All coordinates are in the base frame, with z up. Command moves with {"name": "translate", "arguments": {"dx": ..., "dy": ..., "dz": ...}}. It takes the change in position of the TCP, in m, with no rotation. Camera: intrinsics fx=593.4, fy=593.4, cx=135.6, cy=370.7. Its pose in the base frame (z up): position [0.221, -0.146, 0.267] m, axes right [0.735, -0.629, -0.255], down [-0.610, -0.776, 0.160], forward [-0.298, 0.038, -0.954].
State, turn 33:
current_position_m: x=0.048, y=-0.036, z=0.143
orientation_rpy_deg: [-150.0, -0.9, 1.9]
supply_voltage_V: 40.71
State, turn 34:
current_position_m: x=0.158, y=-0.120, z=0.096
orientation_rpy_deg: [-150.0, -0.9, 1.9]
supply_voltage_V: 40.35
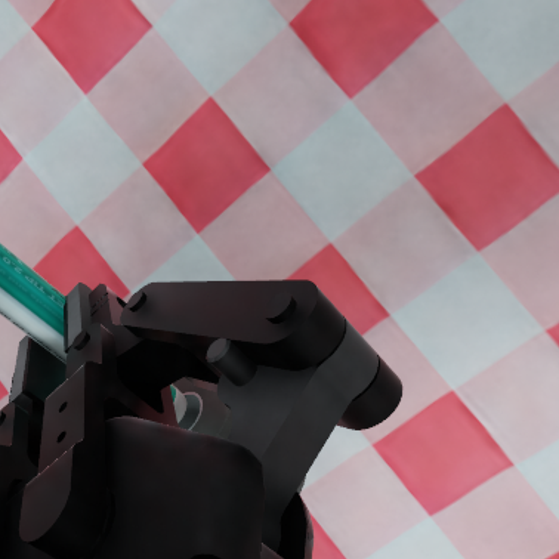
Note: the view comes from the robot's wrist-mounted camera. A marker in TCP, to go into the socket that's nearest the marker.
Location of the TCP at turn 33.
x=0.048, y=-0.036, z=0.143
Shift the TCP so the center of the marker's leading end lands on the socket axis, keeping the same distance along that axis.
{"name": "translate", "arguments": {"dx": 0.002, "dy": -0.001, "dz": 0.001}}
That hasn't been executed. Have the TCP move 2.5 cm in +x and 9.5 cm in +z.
{"name": "translate", "arguments": {"dx": 0.025, "dy": 0.000, "dz": 0.095}}
